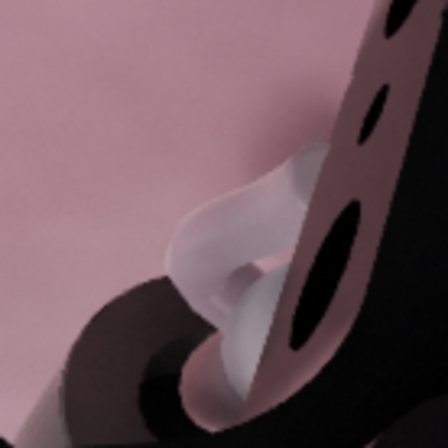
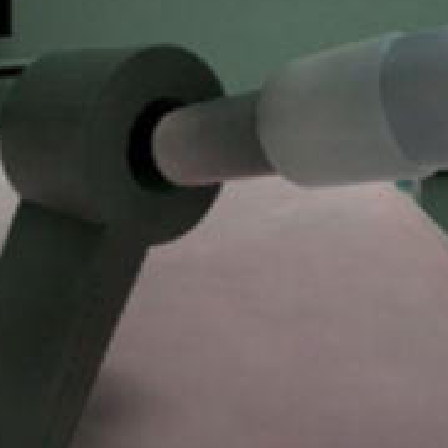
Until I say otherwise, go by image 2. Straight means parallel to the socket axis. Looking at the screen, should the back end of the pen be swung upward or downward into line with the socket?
downward
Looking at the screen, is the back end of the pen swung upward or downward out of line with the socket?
upward
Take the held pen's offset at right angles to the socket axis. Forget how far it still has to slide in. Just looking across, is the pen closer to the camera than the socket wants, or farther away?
closer
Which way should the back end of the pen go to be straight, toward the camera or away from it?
Away from the camera, by 4°.
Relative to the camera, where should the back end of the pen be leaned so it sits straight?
Away from the camera
